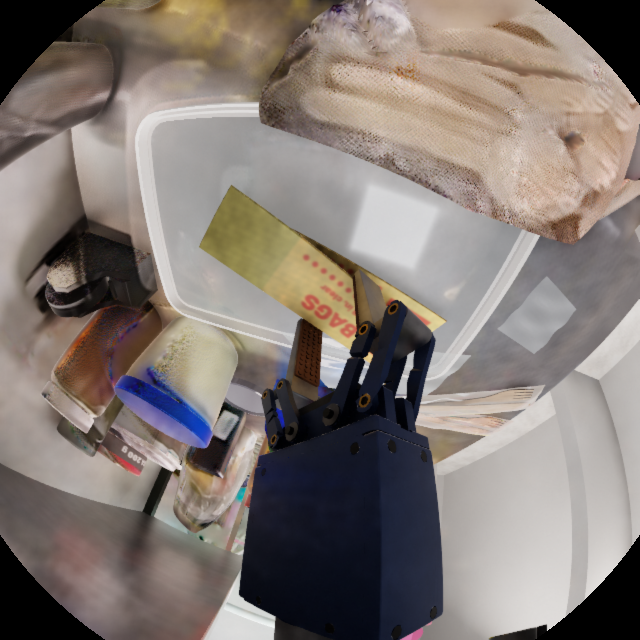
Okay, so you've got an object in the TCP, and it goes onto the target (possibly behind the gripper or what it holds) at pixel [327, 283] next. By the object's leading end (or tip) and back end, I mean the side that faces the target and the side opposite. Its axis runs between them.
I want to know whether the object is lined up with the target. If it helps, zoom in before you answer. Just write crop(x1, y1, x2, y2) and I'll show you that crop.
crop(170, 100, 540, 470)
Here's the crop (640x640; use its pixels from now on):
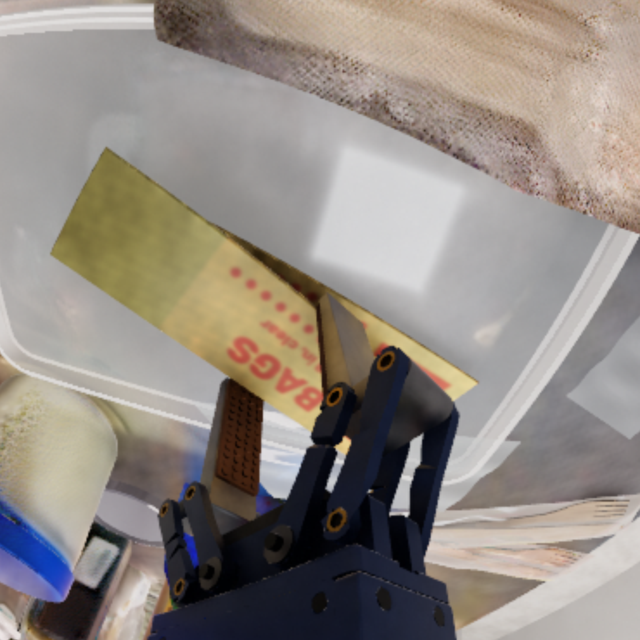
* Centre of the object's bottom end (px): (267, 341)
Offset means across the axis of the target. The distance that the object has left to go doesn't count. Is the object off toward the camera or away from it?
away
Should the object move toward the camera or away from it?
toward
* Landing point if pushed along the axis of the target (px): (274, 321)
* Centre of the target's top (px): (272, 316)
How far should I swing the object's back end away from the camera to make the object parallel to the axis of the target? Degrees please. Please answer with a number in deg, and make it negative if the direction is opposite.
4
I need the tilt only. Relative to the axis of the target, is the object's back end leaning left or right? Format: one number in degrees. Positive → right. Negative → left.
9
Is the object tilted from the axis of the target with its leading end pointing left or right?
Left
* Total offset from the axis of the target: 2.6 mm
